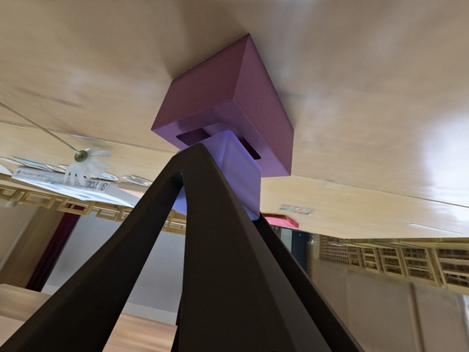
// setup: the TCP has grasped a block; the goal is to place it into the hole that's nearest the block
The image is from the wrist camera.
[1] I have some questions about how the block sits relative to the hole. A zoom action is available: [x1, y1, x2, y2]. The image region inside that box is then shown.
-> [120, 60, 290, 230]
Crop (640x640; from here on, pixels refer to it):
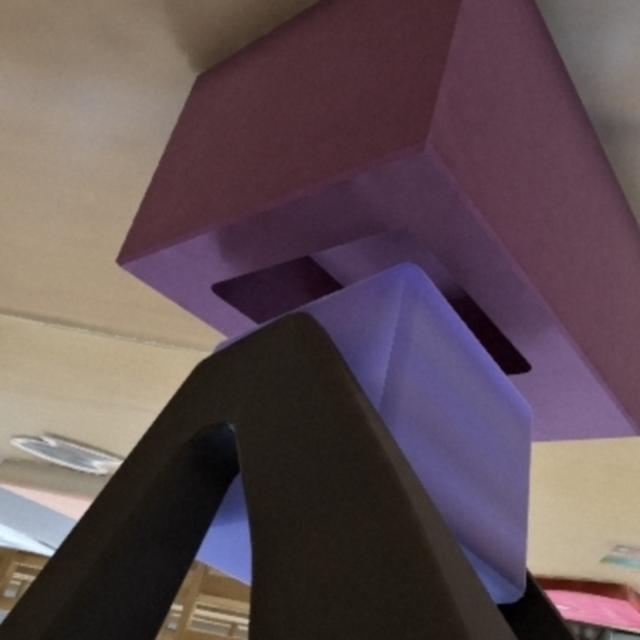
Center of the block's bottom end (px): (378, 373)
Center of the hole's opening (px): (375, 330)
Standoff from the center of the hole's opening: 8.1 mm

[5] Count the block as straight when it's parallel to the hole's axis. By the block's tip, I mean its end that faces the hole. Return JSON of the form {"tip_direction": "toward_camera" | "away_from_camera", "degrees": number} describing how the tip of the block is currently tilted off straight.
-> {"tip_direction": "away_from_camera", "degrees": 13}

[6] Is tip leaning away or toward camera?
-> away
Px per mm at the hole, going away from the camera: 3.6
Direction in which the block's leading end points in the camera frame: [0.12, -0.83, 0.54]
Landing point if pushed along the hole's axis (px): (392, 318)

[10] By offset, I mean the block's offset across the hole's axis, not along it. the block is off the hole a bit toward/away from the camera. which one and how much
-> toward, 4.2 mm

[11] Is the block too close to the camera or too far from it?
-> Too close

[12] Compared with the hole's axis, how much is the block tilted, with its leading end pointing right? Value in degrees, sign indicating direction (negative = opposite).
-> -1
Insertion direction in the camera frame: [0.19, -0.92, 0.35]
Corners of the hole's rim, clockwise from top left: (204, 286), (407, 225), (536, 371), (355, 393)
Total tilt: 13 deg
